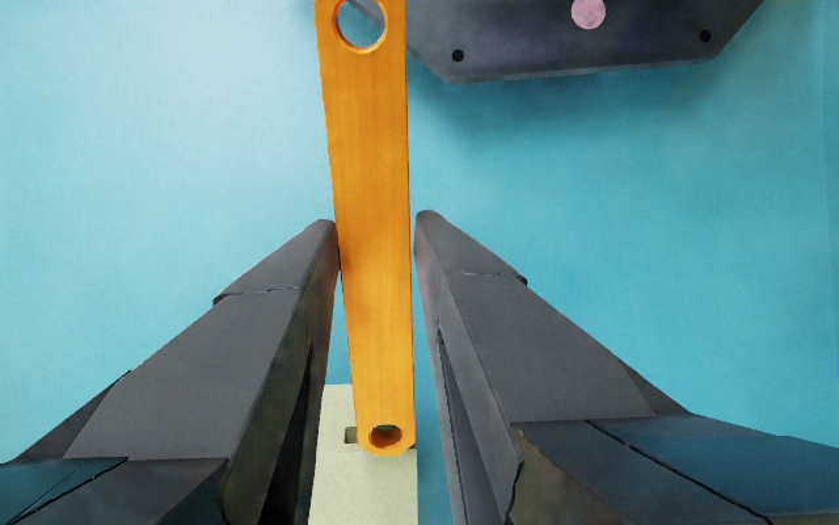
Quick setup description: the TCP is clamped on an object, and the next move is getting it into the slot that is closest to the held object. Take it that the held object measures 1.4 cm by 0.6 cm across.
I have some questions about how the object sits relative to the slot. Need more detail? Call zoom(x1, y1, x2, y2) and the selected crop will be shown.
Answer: zoom(260, 235, 550, 525)
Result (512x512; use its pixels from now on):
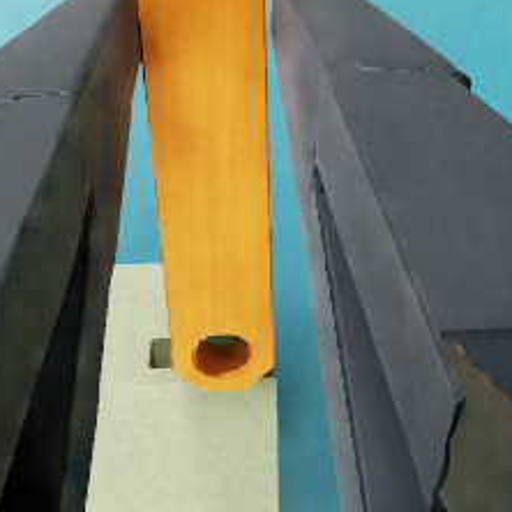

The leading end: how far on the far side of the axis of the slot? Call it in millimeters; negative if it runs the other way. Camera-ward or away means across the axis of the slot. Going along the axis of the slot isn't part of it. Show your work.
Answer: Leading end at (225, 374), slot at (197, 351)
Gap along the axis ≈ 2.1 mm
Pushed straight in, it lands at (225, 386)
Its miss has a component of 37.0 px nearer to the camera
Scale that way ≈ 4.71 px/mm
Offset = 37.0 / 4.71 = 7.9 mm
=> -7.9

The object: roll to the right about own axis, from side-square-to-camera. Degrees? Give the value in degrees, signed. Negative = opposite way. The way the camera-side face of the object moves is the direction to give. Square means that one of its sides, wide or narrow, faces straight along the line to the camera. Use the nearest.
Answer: -3

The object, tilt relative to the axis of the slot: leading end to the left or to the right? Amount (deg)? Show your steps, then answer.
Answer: Leading end at (225, 374)
50 mm back along its center line: (206, 73)
If it were straight, that would be at (213, 50)
The difference has a component of 8.3 px to the left
At about 8.35 px/mm, that's 8.3 / 8.35 = 1.0 mm
Its tail end leans asin(1.0 / 50) = 1° that way, so its leading end points to the right
=> 1° right

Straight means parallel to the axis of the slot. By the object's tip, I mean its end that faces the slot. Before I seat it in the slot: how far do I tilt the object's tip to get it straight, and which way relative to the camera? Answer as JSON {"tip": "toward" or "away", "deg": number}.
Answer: {"tip": "toward", "deg": 7}

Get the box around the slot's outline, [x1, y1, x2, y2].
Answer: [147, 334, 246, 368]

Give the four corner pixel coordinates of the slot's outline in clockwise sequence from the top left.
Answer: (151, 338), (245, 334), (246, 364), (147, 368)

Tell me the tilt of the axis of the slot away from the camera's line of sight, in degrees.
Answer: 50

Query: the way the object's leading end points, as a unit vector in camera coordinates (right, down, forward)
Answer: [0.01, 0.88, 0.48]

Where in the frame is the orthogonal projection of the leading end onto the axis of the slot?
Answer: (197, 339)
